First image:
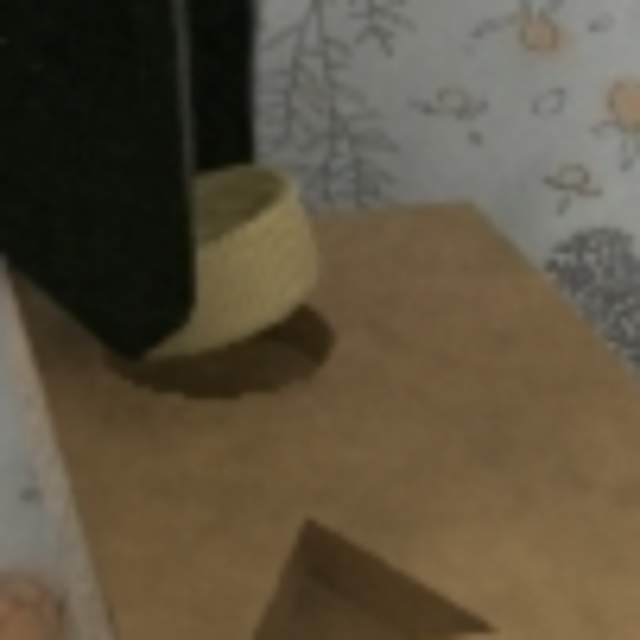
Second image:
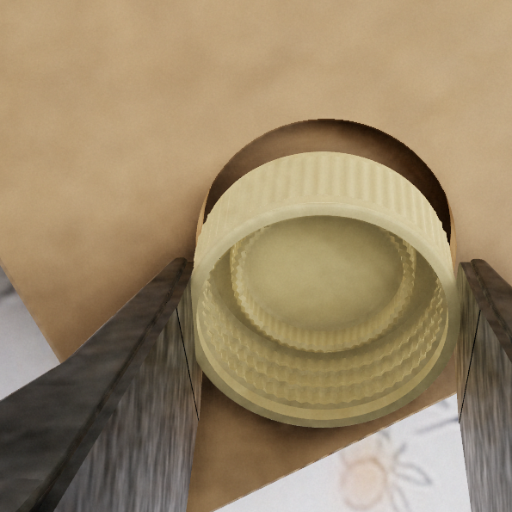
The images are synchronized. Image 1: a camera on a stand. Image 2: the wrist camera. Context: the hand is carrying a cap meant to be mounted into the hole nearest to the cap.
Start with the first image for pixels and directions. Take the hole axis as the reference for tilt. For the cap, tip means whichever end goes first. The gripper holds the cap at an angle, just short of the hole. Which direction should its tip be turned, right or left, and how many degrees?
Left, 17 degrees
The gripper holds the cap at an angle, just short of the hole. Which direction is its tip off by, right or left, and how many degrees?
Right, 17 degrees
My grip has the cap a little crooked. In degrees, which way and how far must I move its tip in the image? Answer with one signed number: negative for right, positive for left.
17°
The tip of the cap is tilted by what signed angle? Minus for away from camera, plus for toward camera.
+4°
